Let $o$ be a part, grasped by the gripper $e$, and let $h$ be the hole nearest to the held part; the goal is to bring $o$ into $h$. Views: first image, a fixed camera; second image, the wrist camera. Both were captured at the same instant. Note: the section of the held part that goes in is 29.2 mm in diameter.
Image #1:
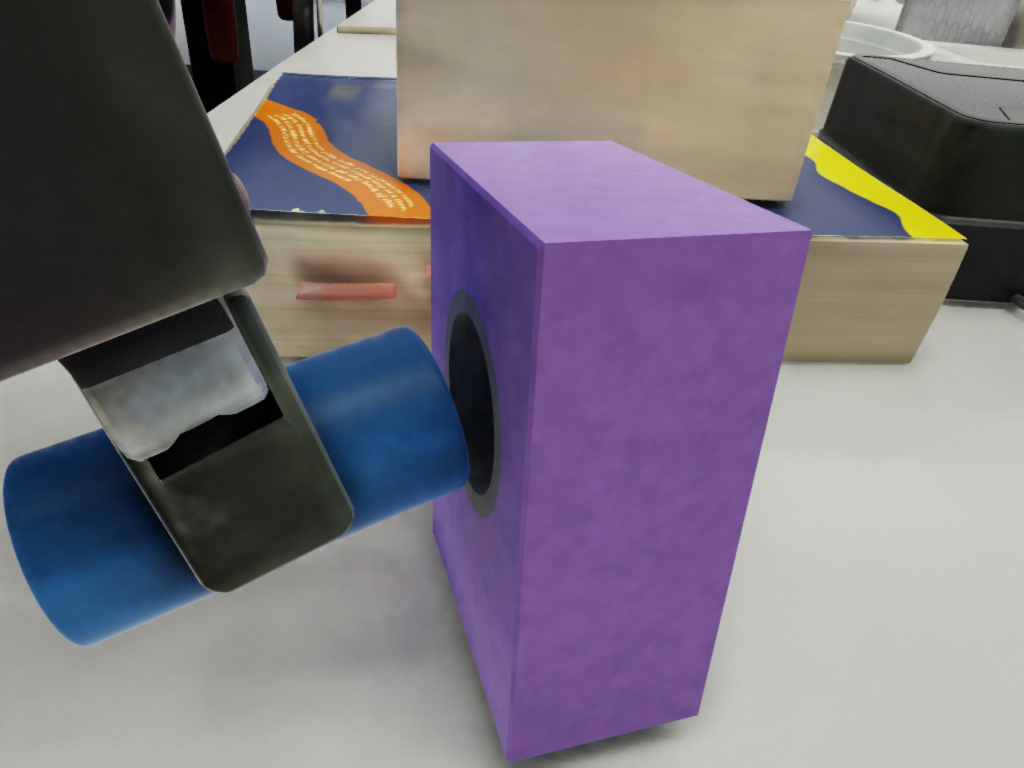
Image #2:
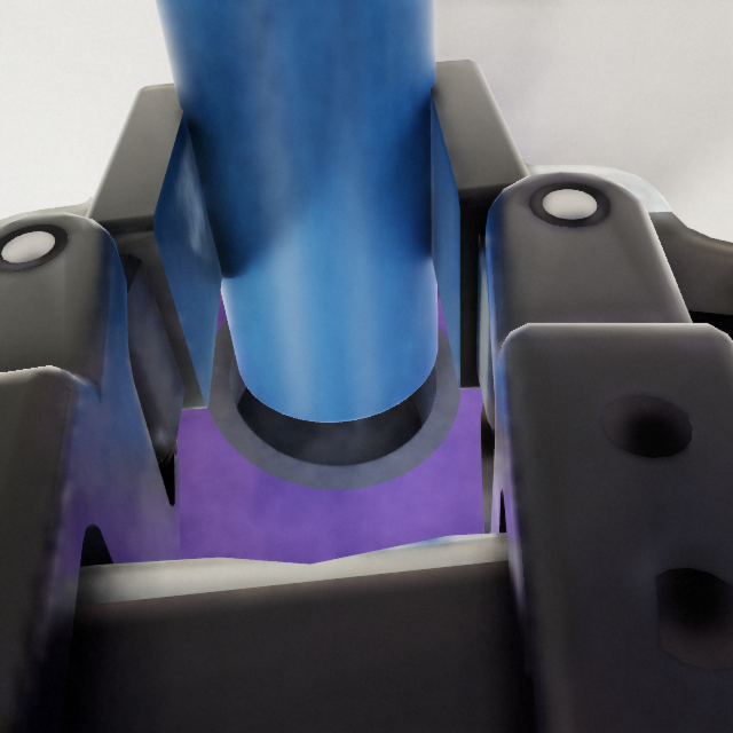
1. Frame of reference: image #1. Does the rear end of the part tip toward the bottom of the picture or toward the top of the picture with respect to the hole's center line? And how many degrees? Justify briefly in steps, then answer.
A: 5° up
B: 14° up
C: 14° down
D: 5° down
Leading end at (435, 405)
50 mm back along its center line: (125, 523)
If it were straight, that would be at (108, 441)
The difference has a component of 83.3 px toward the bottom of the picture
At about 6.7 px/mm, that's 83.3 / 6.7 = 12.4 mm
Its rear end leans asin(12.4 / 50) = 14° that way, so its leading end points toward the top of the picture
Answer: C
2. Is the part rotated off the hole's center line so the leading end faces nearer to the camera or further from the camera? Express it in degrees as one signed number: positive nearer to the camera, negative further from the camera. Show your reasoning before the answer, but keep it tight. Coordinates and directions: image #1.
If it were straight, the part would be seen about 80° from end-on
It's seen about 78° from end-on
Its rear end leans 80 - 78 = 2° nearer to the camera, so its leading end points further from the camera
Answer: -2
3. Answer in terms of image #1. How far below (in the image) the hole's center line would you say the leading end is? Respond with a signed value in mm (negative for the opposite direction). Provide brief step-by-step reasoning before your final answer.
Leading end at (435, 405), hole at (469, 403)
Gap along the axis ≈ 5.9 mm
Pushed straight in, it lands at (469, 401)
Its miss has a component of 1.8 px toward the top of the picture
Scale that way ≈ 5.83 px/mm
Offset = 1.8 / 5.83 = 0.3 mm
Answer: -0.3
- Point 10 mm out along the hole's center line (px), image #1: (411, 410)
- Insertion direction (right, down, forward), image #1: [0.96, -0.10, 0.28]
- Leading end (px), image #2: (338, 352)
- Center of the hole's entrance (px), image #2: (334, 374)
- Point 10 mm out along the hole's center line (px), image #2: (338, 334)
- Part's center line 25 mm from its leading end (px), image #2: (321, 206)
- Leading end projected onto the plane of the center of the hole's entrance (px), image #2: (335, 375)
